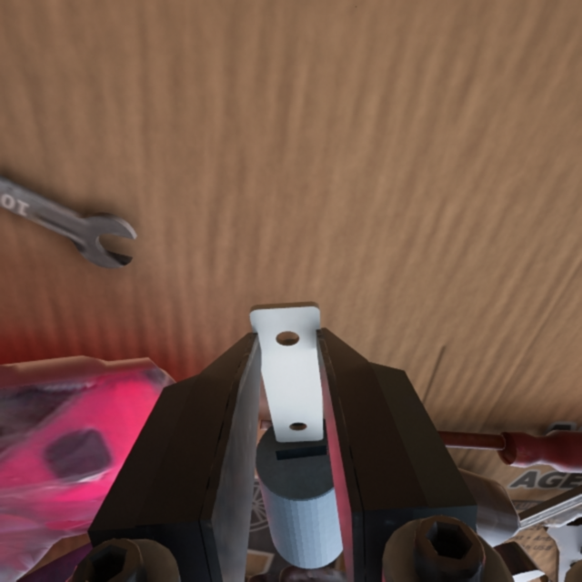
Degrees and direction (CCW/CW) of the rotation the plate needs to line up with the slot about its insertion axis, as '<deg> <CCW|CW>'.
4.0 CCW
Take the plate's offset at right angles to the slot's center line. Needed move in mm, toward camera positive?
2.7 mm
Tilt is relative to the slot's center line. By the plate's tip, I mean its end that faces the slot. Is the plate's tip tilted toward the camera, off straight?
No.
